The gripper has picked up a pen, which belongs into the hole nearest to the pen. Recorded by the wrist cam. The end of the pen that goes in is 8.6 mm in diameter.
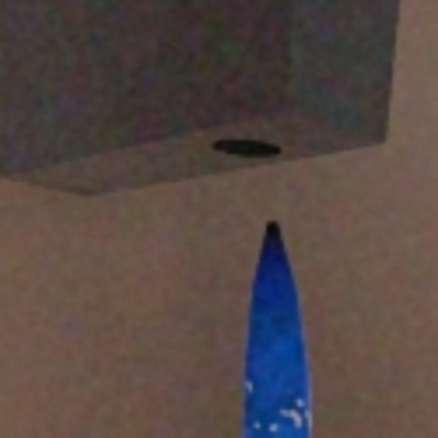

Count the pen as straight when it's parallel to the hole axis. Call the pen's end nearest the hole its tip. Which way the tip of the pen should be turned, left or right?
It should be turned to the right.
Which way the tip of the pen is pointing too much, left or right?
It points too much to the left.
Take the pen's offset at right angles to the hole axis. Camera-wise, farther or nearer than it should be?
Farther
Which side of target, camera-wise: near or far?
Far.
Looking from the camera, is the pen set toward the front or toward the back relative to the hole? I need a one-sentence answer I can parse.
It is set toward the back.
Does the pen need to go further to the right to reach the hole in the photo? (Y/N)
N
